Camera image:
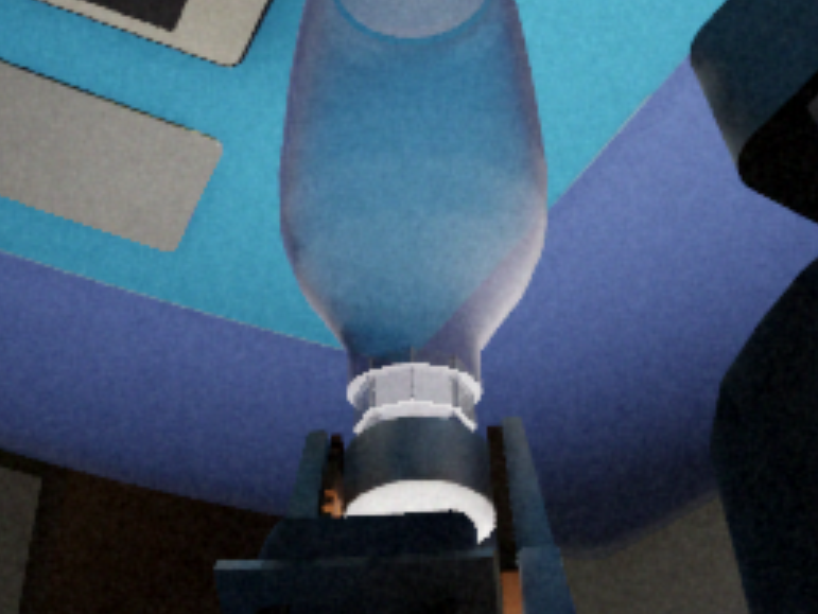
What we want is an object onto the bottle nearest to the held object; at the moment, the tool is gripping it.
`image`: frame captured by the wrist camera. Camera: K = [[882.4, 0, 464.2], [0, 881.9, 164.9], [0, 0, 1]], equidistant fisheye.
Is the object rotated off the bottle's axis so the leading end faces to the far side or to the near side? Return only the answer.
Far side
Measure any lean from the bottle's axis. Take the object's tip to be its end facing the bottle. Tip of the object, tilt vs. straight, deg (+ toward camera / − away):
-12°
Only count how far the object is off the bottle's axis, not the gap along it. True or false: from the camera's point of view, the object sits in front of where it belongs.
False
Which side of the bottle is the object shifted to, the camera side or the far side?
The far side, 3 mm.
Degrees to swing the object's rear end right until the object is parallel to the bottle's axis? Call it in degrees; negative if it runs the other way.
0
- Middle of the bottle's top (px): (415, 429)
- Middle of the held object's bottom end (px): (417, 458)
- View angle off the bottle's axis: 63°
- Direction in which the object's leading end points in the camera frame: [-0.05, -0.56, 0.82]
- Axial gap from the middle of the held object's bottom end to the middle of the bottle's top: 5 mm
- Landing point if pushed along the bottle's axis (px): (417, 436)
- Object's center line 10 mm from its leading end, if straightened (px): (418, 503)
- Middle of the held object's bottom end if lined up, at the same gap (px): (415, 451)
